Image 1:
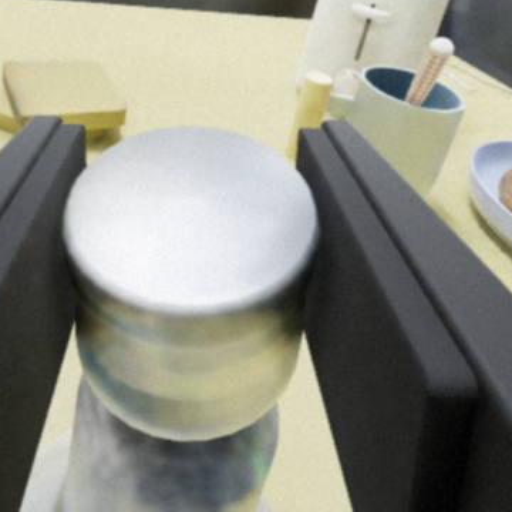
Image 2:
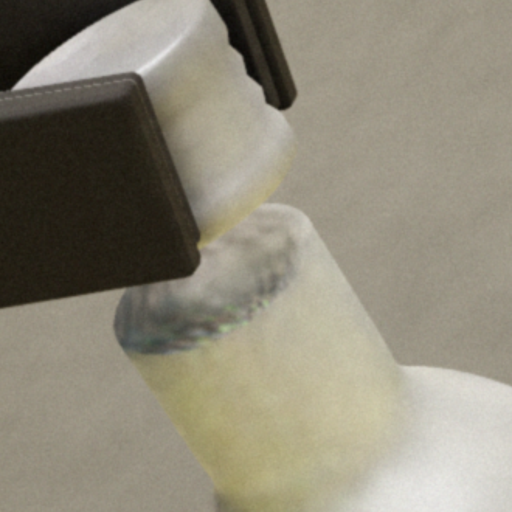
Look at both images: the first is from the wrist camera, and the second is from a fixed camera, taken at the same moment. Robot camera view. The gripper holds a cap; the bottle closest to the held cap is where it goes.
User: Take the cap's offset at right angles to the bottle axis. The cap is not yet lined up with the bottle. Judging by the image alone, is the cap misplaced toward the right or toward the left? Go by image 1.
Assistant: Toward the left
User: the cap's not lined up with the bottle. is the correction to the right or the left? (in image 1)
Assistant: to the right
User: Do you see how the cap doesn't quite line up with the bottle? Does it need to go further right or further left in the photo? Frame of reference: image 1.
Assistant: It needs to go further right.
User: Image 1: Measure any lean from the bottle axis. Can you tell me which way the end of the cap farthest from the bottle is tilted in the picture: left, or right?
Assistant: Left
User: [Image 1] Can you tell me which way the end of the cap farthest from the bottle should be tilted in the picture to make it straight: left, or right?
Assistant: Right
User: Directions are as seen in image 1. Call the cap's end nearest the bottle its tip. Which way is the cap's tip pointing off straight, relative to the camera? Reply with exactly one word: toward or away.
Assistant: away
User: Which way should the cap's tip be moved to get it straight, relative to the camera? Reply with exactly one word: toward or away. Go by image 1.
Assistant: toward
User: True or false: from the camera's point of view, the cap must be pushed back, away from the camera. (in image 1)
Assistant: False
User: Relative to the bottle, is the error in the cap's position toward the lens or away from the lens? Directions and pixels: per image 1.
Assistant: Away from the lens
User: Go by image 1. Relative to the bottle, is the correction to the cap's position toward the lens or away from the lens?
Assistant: Toward the lens
